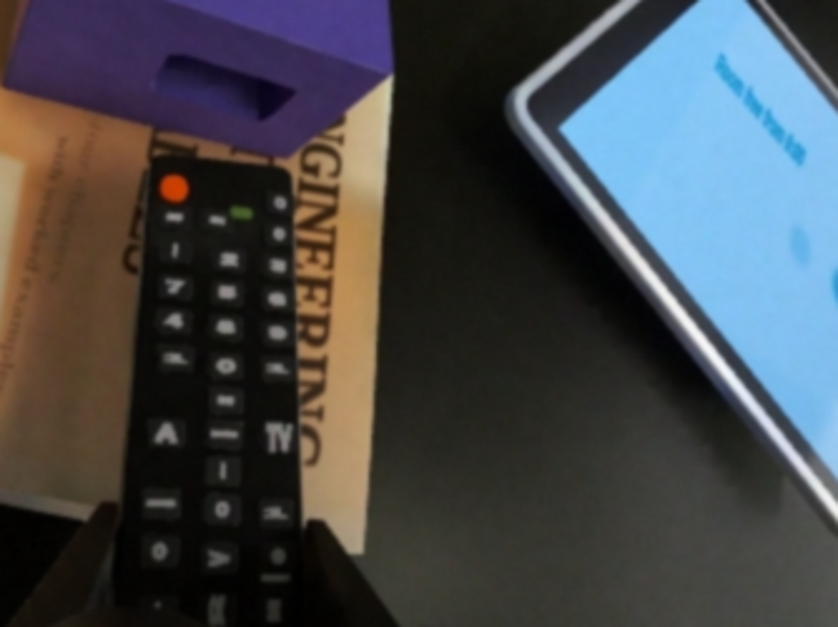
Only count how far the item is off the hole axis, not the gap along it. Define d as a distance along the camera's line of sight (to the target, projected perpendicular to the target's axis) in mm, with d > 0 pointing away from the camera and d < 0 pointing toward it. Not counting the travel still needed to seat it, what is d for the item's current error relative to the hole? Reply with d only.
-3.2

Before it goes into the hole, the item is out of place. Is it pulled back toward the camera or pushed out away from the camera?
Pulled back

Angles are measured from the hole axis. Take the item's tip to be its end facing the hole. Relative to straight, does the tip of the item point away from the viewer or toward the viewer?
toward

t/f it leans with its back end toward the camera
false

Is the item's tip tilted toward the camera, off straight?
Yes.

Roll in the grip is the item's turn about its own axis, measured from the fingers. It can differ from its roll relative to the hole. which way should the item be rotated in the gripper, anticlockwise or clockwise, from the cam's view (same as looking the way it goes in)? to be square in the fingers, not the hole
anticlockwise

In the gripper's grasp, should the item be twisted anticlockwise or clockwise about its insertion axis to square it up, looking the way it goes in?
Anticlockwise

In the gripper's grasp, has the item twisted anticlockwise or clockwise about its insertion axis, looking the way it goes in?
Clockwise

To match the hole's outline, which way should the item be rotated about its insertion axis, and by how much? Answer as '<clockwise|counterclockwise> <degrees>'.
clockwise 12

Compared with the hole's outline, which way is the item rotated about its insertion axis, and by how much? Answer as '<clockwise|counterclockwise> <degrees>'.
counterclockwise 12
